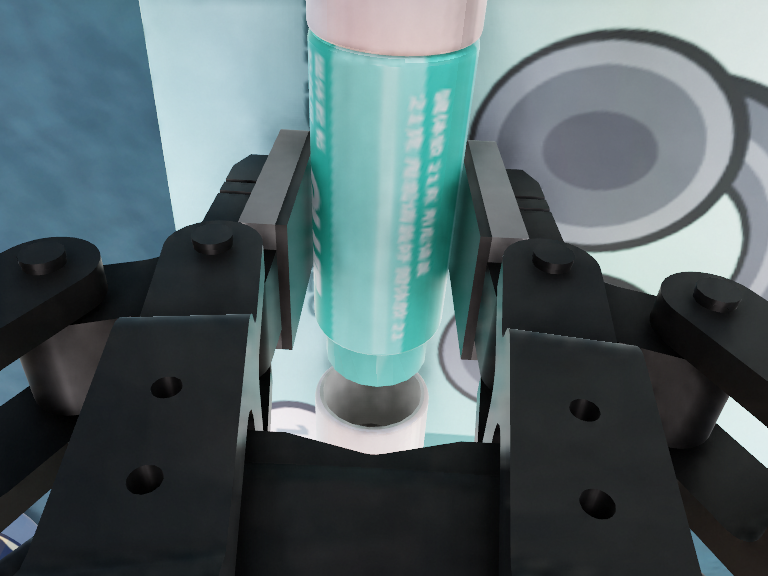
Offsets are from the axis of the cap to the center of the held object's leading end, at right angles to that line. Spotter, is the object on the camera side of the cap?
Yes
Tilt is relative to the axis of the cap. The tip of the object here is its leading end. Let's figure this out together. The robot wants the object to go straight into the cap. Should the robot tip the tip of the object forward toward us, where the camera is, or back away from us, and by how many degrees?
Forward toward us, 4 degrees.
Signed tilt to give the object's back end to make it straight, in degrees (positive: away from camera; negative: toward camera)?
+4°
